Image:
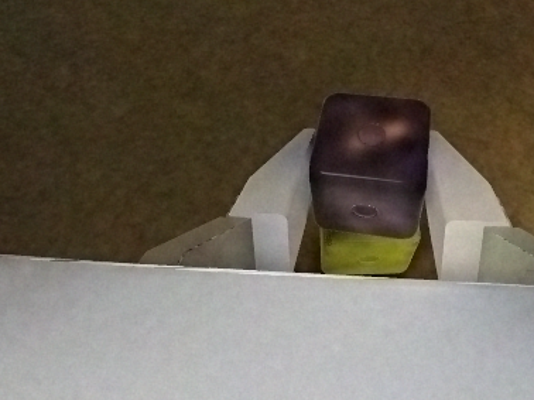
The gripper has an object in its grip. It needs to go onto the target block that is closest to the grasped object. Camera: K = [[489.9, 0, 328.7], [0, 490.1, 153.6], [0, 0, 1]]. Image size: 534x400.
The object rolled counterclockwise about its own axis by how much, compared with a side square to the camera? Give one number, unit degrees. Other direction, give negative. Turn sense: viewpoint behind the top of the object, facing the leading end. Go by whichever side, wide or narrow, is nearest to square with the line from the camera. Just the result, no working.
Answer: -5
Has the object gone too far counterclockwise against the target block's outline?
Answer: No
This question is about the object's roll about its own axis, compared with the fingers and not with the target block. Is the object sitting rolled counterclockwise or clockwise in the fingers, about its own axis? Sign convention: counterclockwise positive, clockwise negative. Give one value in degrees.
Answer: -5
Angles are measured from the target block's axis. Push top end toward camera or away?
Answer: toward
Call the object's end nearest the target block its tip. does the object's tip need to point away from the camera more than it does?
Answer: yes
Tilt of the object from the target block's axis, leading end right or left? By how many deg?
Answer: right, 4°
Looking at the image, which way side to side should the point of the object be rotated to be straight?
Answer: Left
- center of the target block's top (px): [368, 197]
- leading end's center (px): [369, 194]
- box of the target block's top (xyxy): [321, 158, 419, 241]
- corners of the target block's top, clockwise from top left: [321, 160], [407, 158], [419, 238], [325, 241]
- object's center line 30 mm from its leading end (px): [371, 144]
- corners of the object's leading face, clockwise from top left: [330, 152], [420, 161], [414, 242], [315, 230]
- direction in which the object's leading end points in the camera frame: [0.05, 0.59, 0.80]
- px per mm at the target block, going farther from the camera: 2.4
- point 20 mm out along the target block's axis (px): [373, 169]
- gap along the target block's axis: 2.3 mm
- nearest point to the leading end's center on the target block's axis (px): [368, 194]
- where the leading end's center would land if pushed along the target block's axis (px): [369, 197]
